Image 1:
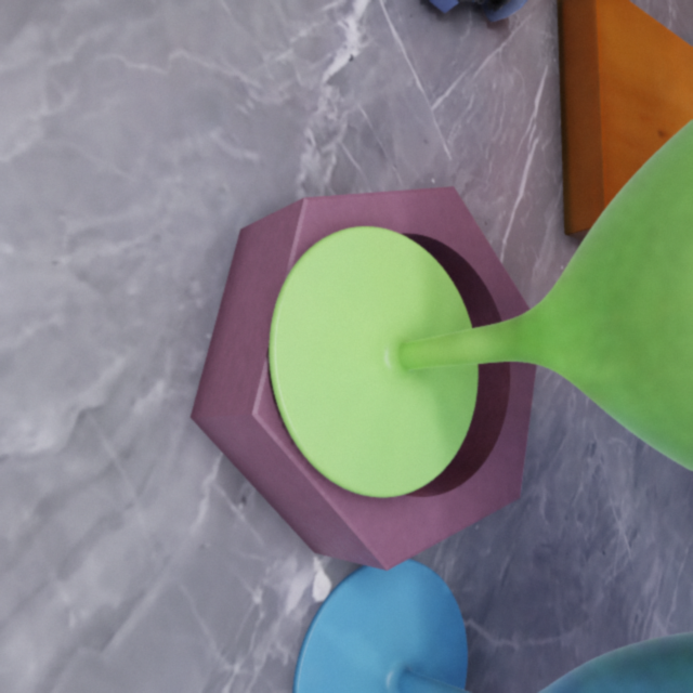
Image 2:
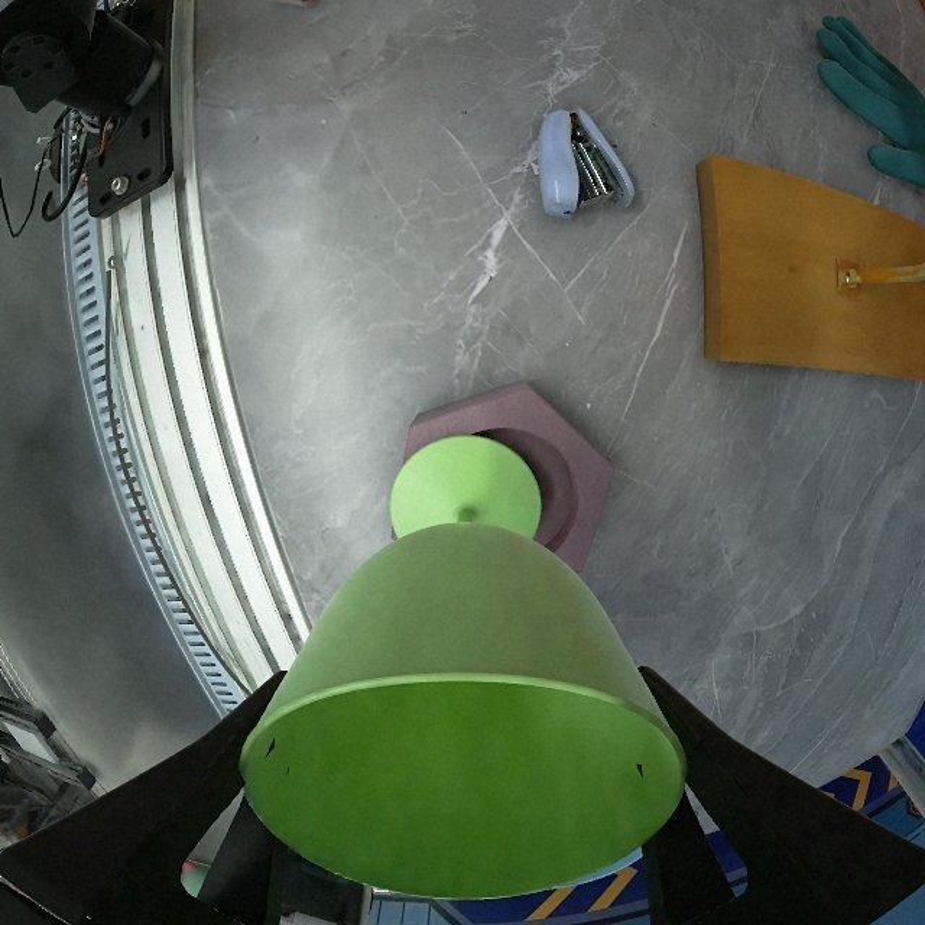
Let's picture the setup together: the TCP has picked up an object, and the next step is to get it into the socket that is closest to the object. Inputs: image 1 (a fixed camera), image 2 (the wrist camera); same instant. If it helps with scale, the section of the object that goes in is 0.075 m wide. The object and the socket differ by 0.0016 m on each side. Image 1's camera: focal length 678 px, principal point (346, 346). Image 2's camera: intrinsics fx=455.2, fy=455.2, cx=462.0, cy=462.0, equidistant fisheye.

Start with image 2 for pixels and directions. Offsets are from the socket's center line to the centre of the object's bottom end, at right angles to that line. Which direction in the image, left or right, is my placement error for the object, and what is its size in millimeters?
Left, 18.2 mm
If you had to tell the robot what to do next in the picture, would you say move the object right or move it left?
I'd say move it right.
